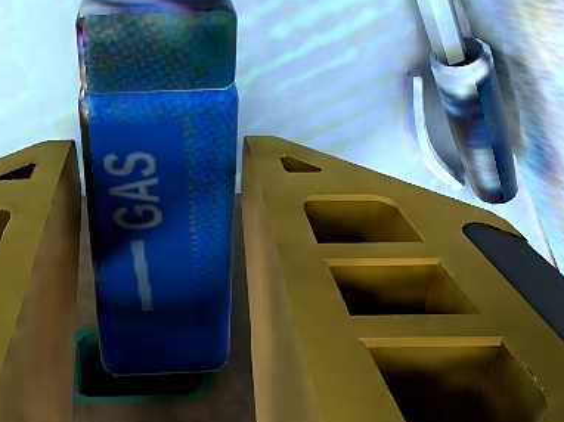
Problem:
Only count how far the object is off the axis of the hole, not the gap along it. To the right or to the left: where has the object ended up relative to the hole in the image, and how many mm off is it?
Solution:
To the right, 4.7 mm
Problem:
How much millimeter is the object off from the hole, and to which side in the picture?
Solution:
4.7 mm to the right
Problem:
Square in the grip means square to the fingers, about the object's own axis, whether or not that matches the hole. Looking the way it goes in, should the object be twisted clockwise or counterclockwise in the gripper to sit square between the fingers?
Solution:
It should be twisted clockwise in the gripper.
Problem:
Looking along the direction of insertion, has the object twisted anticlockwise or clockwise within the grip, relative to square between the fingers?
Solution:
anticlockwise
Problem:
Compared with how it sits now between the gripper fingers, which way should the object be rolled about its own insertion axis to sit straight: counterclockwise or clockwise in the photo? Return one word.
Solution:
clockwise
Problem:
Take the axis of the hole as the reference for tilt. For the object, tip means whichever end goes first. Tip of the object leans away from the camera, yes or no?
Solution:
No
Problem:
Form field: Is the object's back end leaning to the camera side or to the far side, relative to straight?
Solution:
The back end leans 6° to the far side.
